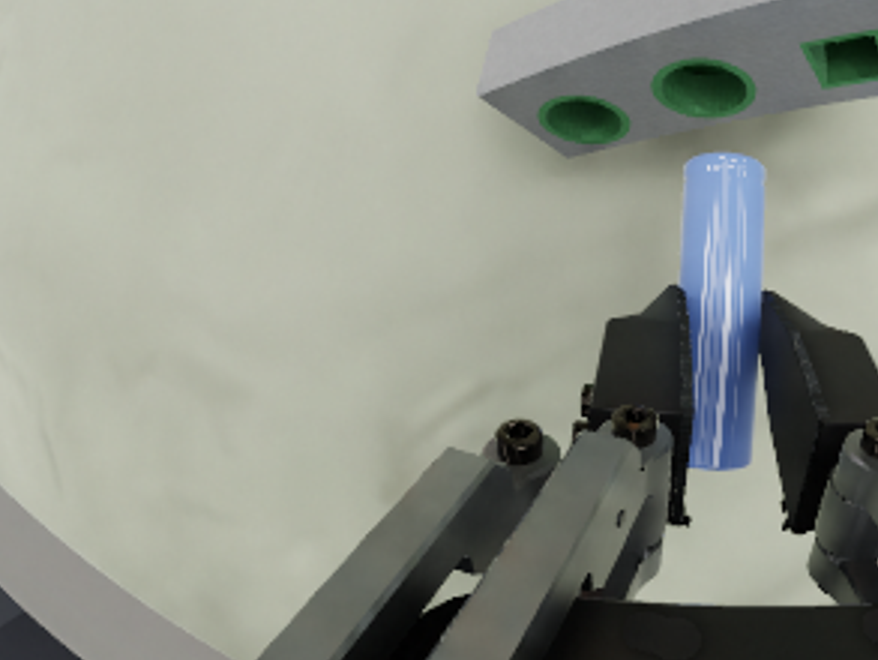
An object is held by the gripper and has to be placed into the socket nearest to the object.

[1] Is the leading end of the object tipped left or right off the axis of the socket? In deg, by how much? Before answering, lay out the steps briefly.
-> Leading end at (724, 164)
50 mm back along its center line: (714, 393)
If it were straight, that would be at (710, 391)
The difference has a component of 4.9 px right
At about 4.88 px/mm, that's 4.9 / 4.88 = 1.0 mm
Its back end leans asin(1.0 / 50) = 1° that way, so its leading end points left
Final answer: left, 1 deg
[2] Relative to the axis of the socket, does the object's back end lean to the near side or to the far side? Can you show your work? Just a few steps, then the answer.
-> If it were straight, the object would be seen about 61° from end-on
It's seen about 71° from end-on
Its back end leans 71 - 61 = 10° to the far side, so its leading end points to the near side
Final answer: far side
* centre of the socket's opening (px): (703, 90)
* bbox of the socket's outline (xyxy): [661, 64, 746, 113]
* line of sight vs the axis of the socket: 55 deg
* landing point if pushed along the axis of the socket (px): (727, 91)
